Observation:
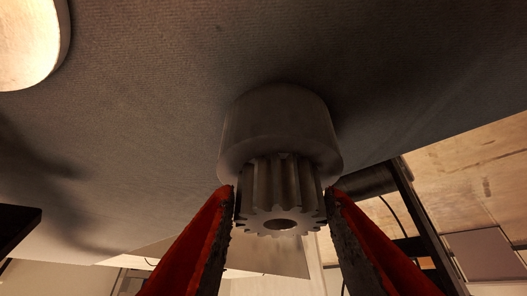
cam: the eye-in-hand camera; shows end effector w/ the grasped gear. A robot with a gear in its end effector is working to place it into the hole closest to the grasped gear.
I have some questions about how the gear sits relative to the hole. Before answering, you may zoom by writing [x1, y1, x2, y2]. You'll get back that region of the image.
[200, 100, 350, 250]
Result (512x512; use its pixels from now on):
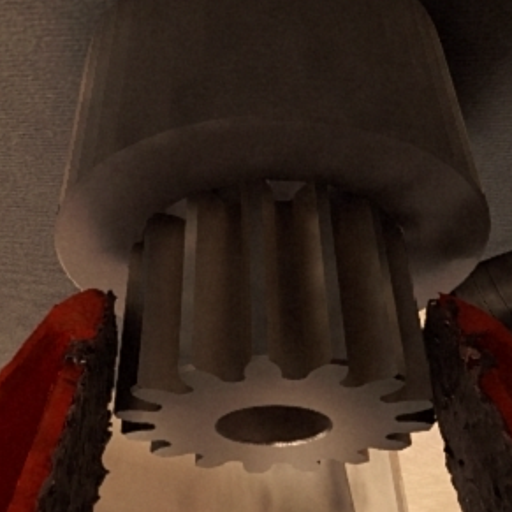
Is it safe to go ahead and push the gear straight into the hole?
No. Move the gear 3.4 mm farther from the camera. Then slide it straight in.
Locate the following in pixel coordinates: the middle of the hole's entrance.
(268, 260)
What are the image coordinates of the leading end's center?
(267, 261)
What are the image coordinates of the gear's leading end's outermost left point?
(133, 265)
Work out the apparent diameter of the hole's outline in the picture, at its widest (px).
270
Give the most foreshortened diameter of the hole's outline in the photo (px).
139
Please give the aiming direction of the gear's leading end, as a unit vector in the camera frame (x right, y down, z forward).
[0.01, -0.76, 0.64]
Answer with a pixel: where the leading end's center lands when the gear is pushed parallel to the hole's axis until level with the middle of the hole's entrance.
(266, 249)
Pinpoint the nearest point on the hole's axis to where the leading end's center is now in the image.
(269, 271)
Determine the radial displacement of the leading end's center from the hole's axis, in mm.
3.4
